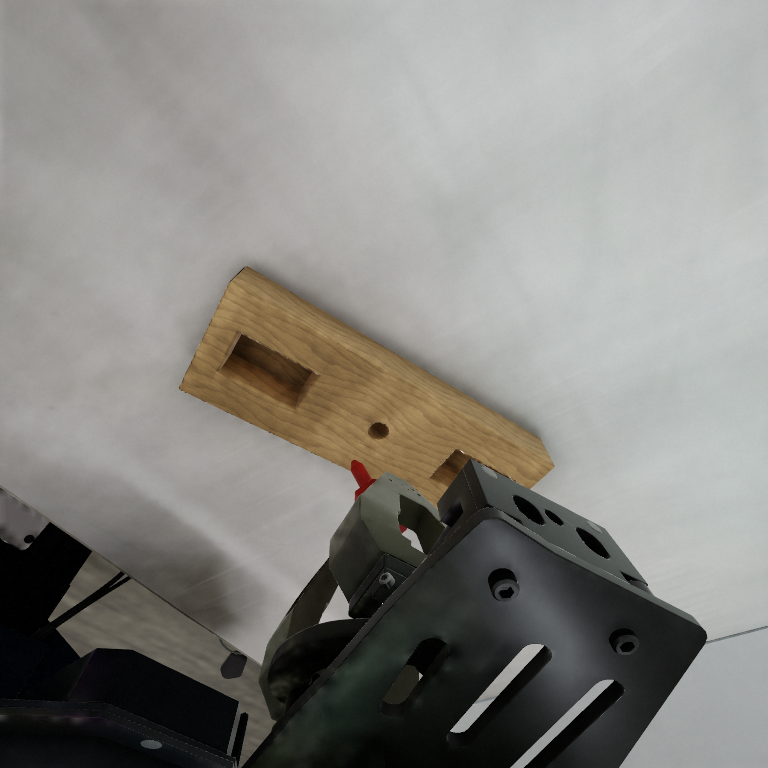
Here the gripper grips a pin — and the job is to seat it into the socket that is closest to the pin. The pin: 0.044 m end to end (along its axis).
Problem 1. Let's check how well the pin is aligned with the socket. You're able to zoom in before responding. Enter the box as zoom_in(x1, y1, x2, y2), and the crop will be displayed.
zoom_in(310, 400, 420, 510)
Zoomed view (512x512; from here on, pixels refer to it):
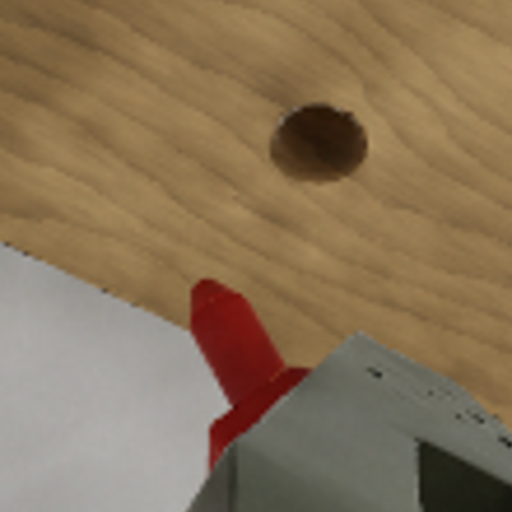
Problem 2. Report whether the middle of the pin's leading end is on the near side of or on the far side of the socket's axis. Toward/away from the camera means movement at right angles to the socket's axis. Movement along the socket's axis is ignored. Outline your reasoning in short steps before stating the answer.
Leading end at x=203, y=288, socket at x=317, y=144
Gap along the axis ≈ 13.1 mm
Pushed straight in, it lands at x=209, y=210
Its miss has a component of 70.9 px to the far side
Scale that way ≈ 7.13 px/mm
Offset = 70.9 / 7.13 = 9.9 mm
=> Far side
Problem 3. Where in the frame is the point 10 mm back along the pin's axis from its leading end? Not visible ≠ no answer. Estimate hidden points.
x=238, y=350
